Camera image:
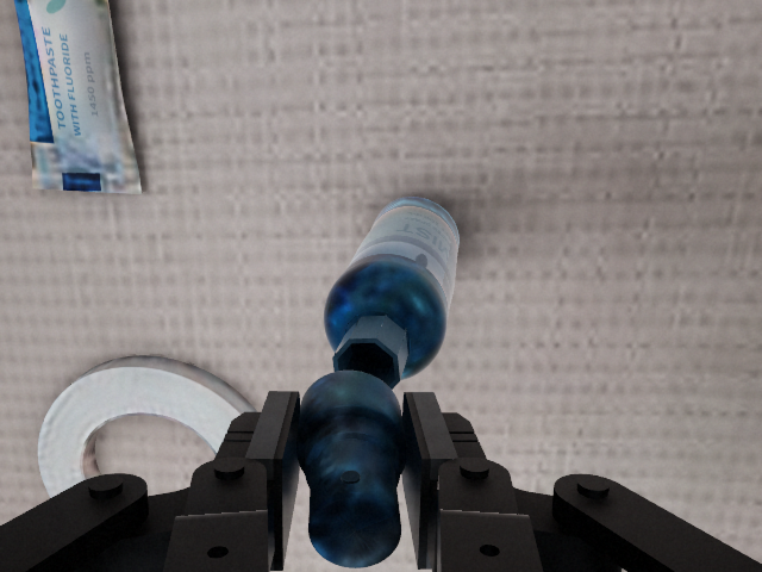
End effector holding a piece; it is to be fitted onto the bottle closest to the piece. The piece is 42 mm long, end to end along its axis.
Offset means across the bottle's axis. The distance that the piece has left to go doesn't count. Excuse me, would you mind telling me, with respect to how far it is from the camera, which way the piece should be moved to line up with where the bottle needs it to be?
Nearer the camera
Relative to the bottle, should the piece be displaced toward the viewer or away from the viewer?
Toward the viewer
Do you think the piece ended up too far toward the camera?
No
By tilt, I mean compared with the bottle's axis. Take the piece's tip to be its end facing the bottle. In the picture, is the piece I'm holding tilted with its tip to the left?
Yes
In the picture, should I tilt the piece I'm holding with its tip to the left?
No
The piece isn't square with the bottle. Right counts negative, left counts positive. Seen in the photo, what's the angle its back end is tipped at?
-11°
